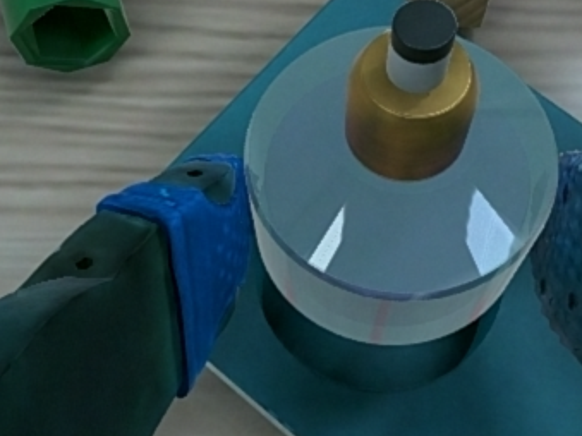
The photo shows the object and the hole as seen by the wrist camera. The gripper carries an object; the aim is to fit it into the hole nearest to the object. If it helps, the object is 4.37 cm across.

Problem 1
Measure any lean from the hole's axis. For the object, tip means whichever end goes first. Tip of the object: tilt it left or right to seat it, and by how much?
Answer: Left by 1.8°
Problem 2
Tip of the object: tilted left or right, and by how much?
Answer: Right by 1.8°
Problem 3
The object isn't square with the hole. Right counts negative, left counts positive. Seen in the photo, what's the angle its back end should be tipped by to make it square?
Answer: -1.8°
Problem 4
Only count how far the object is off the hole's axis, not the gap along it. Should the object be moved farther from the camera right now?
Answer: No
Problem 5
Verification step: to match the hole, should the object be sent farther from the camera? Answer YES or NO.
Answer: NO
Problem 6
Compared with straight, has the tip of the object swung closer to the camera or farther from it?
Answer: closer
